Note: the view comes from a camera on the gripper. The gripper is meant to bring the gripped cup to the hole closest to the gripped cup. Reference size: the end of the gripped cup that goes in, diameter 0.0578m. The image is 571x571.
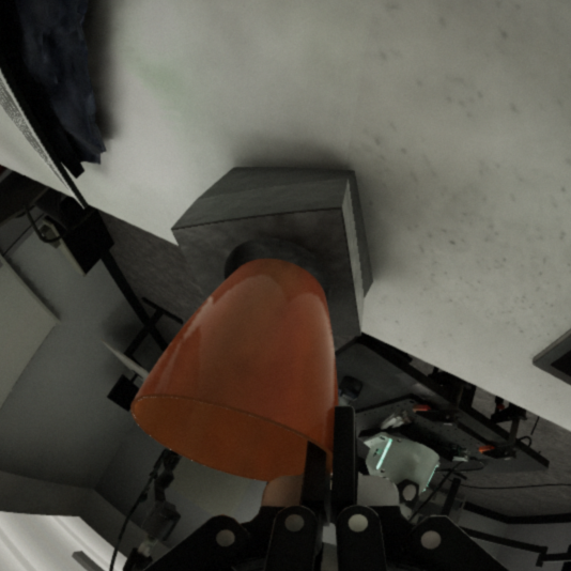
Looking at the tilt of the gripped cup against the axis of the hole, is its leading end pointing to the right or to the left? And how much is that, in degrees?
0 deg
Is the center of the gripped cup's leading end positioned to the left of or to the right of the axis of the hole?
Right
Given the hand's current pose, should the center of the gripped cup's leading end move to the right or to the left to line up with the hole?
Left
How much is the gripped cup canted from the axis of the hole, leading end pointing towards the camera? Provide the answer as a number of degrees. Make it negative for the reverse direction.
0
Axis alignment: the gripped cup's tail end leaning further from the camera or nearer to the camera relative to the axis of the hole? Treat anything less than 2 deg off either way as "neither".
neither
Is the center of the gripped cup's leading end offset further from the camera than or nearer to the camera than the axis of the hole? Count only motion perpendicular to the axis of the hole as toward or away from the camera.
Nearer
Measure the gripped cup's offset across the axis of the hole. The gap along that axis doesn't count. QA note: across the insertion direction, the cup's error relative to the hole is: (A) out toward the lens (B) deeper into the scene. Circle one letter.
A
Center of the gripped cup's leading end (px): [277, 296]
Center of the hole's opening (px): [276, 284]
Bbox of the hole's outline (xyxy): [224, 237, 330, 321]
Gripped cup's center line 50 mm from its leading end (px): [249, 383]
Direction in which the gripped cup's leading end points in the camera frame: [0.14, -0.73, 0.67]
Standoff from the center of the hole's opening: 14 mm
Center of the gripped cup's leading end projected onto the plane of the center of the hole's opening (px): [283, 278]
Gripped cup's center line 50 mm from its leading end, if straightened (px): [248, 382]
